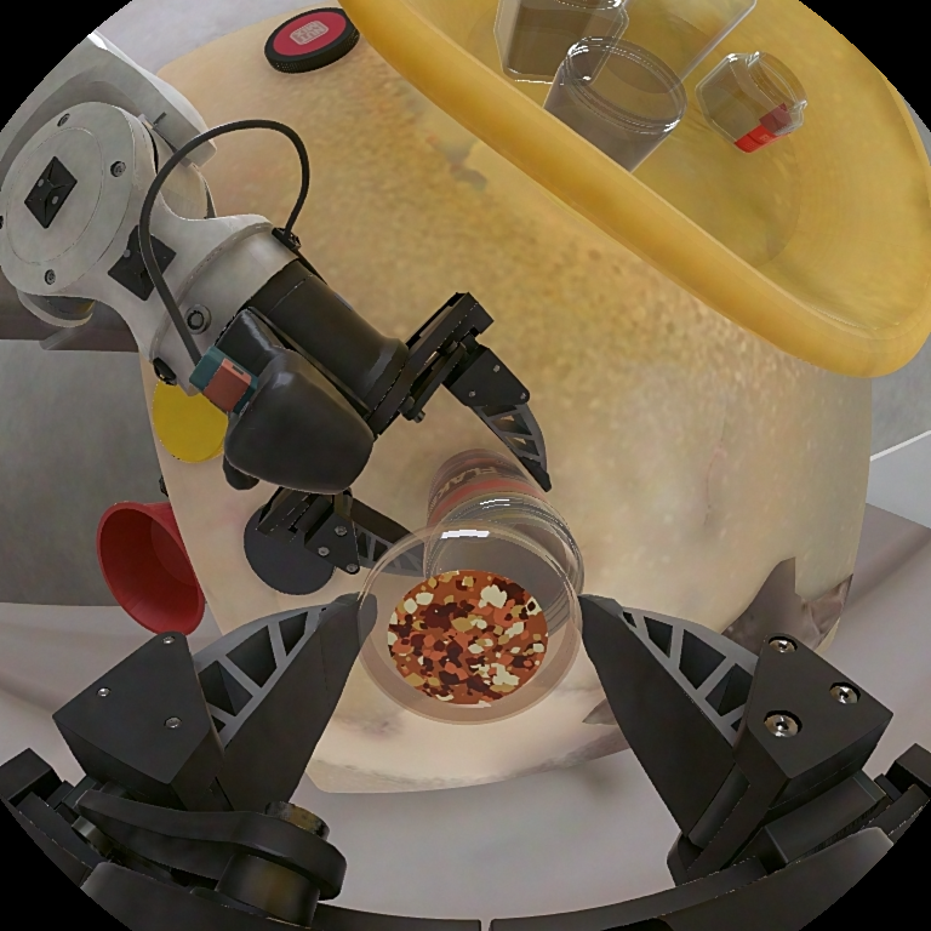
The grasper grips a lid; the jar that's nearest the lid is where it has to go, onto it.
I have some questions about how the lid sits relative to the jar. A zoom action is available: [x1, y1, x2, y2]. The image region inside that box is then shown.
[220, 360, 660, 800]
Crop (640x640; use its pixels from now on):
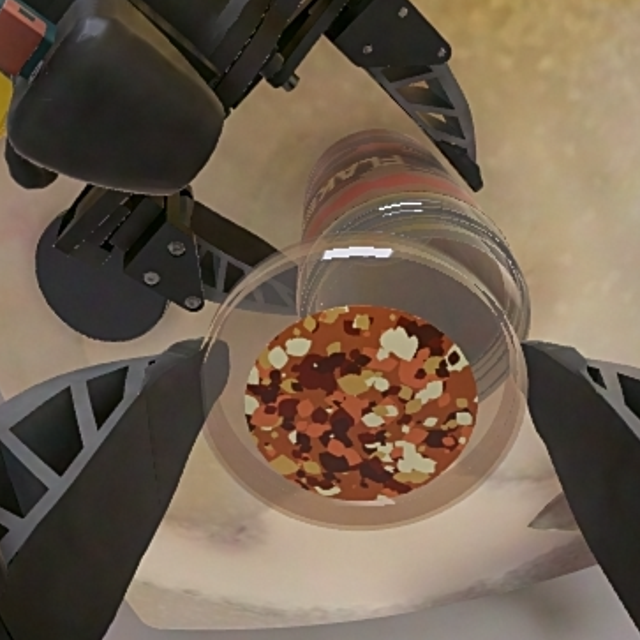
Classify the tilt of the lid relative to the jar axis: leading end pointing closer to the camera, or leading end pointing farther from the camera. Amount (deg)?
farther, 7°
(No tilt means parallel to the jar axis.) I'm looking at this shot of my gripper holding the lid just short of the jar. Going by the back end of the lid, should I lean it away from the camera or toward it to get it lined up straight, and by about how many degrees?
Away from the camera, 7°
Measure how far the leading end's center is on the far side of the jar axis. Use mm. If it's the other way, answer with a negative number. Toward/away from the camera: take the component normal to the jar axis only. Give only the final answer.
-7.9
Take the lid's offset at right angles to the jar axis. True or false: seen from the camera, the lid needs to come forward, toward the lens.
False
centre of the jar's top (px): [422, 337]
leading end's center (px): [360, 383]
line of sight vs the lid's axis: 28°
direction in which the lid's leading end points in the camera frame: [0.00, -0.09, 1.00]
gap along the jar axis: 24.9 mm
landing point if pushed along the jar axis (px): [354, 325]
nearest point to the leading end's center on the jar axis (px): [441, 395]
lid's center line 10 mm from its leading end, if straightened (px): [364, 412]
